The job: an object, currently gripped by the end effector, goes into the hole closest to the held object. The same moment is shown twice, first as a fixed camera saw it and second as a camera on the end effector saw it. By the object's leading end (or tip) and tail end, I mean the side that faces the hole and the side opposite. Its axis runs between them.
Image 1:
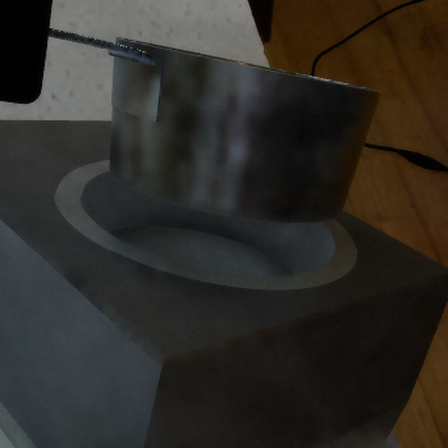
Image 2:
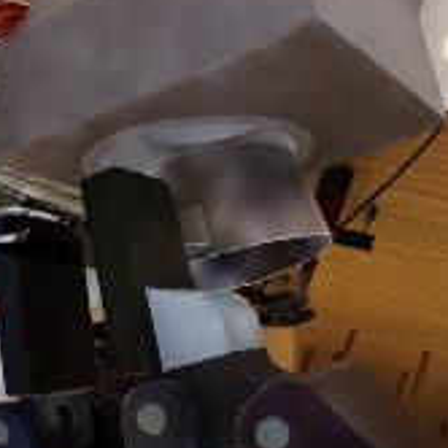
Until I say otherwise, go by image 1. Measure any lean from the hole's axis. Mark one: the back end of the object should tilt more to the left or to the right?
right
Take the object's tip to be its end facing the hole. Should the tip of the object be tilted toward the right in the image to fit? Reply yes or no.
no
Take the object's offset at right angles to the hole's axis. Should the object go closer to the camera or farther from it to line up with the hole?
Closer
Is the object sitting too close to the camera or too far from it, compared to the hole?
Too far
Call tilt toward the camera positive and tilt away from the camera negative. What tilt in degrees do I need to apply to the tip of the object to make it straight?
-8°
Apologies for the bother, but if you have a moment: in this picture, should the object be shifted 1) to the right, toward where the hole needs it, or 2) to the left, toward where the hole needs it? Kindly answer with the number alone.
2
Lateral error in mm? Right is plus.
2.2 mm
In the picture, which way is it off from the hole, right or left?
right
